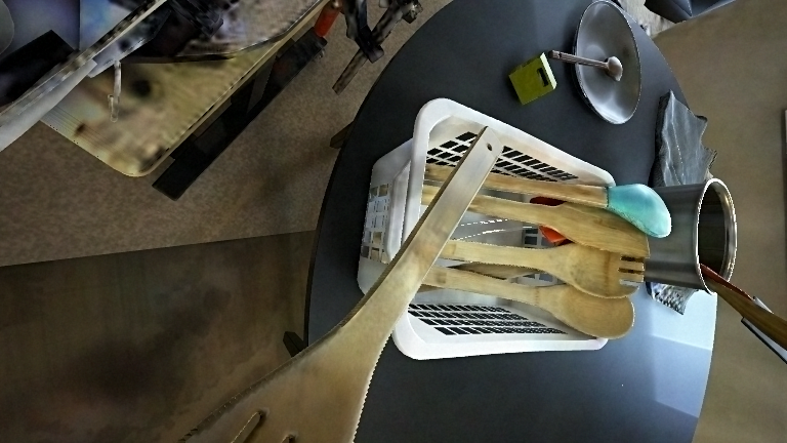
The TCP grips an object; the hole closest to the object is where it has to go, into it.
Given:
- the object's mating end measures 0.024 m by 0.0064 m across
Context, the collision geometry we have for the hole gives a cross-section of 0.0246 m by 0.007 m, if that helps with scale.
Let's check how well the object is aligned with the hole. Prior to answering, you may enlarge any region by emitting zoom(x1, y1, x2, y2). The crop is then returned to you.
zoom(420, 50, 600, 230)
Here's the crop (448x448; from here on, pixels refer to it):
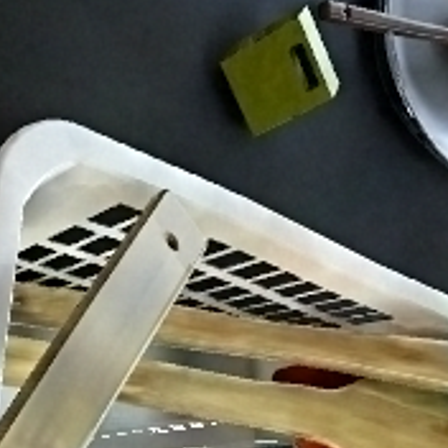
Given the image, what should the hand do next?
Tilt the object's tail end 3° right and 4° up in the image, pivoting on its leading end. Twist it 8° clockwise, as seen from its tail end. Move the object 11 mm right and 2 mm down in the image. Then guide it straight in.
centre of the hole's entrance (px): (304, 67)
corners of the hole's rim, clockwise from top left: (287, 49), (301, 41), (320, 86), (306, 93)
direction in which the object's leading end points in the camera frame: [0.50, -0.59, 0.63]
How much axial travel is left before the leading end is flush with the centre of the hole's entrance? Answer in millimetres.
Can't tell exactly when looking along the axis: about 213 to 262 mm. A look from the side would settle it.
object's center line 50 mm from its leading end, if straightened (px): (139, 286)
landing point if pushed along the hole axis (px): (283, 60)
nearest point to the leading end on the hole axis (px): (214, 232)
